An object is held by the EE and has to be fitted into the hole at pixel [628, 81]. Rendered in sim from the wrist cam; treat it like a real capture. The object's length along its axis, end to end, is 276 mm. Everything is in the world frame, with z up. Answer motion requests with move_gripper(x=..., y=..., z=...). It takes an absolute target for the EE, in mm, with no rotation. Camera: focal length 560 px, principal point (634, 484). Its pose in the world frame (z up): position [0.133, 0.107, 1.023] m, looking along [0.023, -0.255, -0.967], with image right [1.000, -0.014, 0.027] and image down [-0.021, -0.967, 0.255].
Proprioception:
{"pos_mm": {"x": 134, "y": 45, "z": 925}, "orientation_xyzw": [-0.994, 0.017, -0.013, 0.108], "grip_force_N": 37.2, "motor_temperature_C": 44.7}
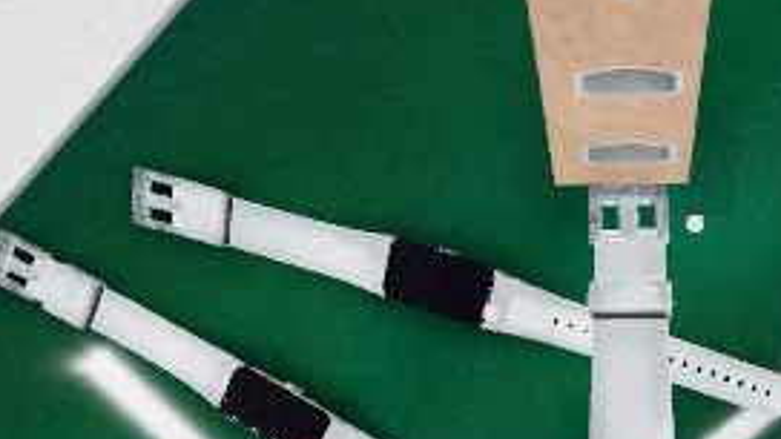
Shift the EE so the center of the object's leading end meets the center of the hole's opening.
move_gripper(x=135, y=68, z=926)

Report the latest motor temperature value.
44.7 C
